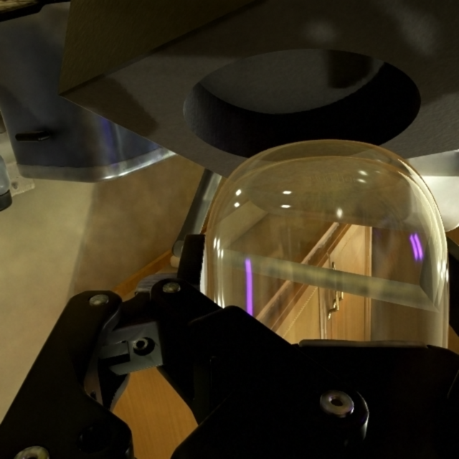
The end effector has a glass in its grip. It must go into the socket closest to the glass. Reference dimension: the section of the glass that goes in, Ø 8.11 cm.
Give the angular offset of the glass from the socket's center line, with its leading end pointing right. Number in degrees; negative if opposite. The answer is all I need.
-1

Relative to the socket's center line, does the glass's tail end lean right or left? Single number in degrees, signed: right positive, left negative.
+1

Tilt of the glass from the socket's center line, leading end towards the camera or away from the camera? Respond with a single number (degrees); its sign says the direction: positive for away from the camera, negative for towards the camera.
-3

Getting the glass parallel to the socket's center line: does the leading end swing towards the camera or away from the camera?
Away

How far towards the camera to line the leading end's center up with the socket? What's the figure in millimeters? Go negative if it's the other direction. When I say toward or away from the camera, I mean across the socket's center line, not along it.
+6.3

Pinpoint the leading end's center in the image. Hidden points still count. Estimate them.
(316, 162)

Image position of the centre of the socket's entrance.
(296, 120)

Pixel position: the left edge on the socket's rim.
(187, 124)

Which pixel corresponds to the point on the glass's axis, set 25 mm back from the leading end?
(318, 227)

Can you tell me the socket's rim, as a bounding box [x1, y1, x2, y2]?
[183, 48, 420, 162]

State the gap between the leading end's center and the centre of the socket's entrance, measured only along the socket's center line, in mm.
14.4

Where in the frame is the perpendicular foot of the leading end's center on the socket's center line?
(296, 156)

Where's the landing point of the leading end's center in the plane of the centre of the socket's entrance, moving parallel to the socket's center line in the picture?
(316, 126)
